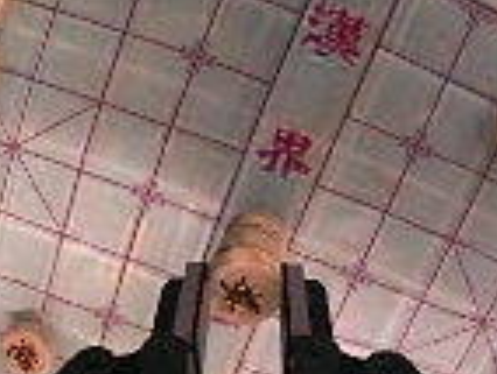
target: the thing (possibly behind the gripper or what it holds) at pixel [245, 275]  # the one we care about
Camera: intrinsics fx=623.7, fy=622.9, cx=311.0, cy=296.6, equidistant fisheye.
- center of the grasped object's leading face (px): (244, 277)
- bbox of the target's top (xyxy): [208, 240, 282, 308]
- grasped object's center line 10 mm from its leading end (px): (244, 296)
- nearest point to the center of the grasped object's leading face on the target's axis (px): (243, 282)
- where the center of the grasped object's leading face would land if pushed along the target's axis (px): (246, 271)
